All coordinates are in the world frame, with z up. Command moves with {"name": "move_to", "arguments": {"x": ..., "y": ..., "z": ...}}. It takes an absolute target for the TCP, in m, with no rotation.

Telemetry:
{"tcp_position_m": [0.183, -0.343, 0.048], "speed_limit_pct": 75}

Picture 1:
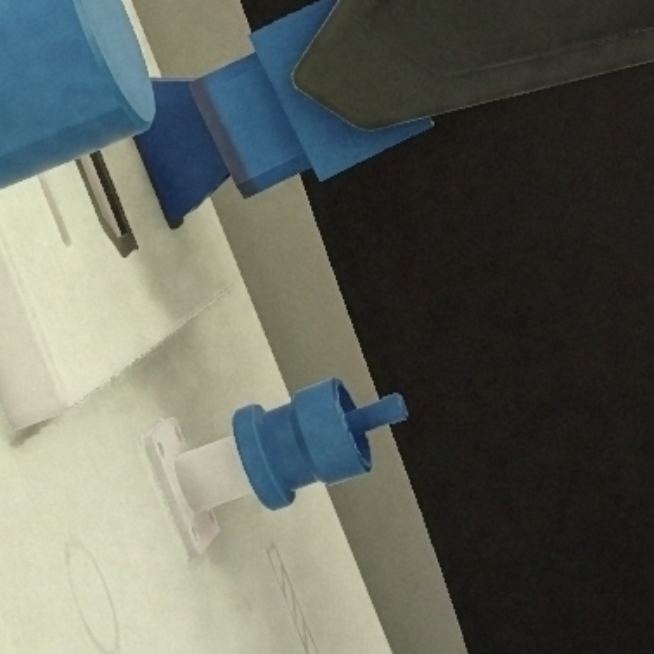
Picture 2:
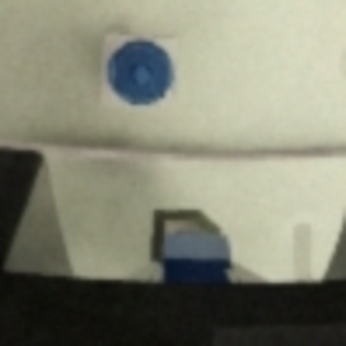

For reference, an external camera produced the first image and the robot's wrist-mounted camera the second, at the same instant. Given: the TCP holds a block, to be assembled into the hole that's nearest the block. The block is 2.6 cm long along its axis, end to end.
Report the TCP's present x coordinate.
0.183
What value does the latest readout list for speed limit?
75%
